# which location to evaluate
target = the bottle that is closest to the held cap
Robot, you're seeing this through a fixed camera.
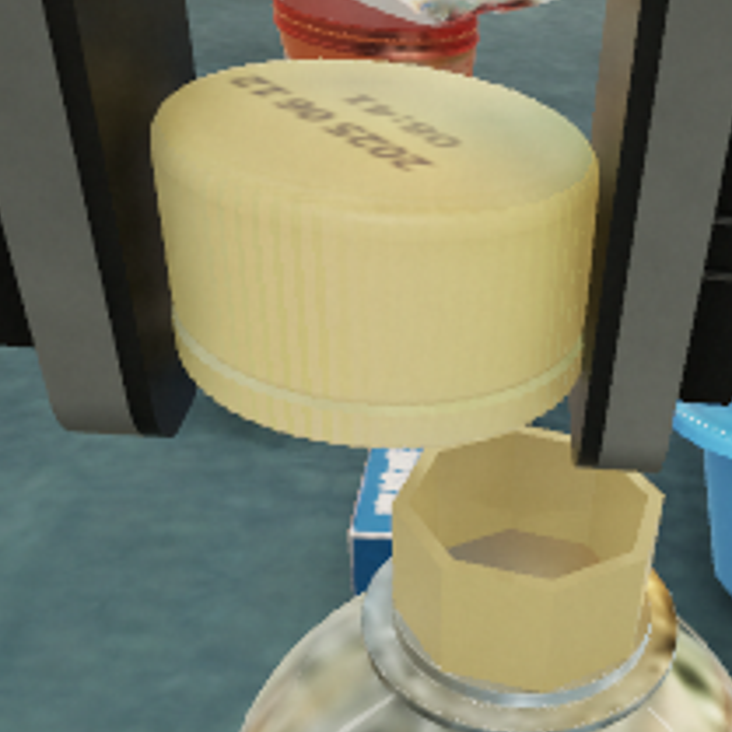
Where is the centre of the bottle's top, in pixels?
(532, 499)
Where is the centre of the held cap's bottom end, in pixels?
(389, 339)
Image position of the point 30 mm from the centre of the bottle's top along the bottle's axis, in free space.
(556, 181)
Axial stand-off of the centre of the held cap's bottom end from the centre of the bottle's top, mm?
17.0 mm
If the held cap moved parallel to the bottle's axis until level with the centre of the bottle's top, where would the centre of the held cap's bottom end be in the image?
(394, 508)
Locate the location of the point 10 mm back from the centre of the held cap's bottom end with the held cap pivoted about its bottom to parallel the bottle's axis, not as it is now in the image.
(385, 217)
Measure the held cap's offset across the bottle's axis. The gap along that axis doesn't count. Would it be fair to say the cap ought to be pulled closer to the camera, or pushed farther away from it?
pushed
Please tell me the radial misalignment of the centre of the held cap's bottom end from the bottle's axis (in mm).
12.5
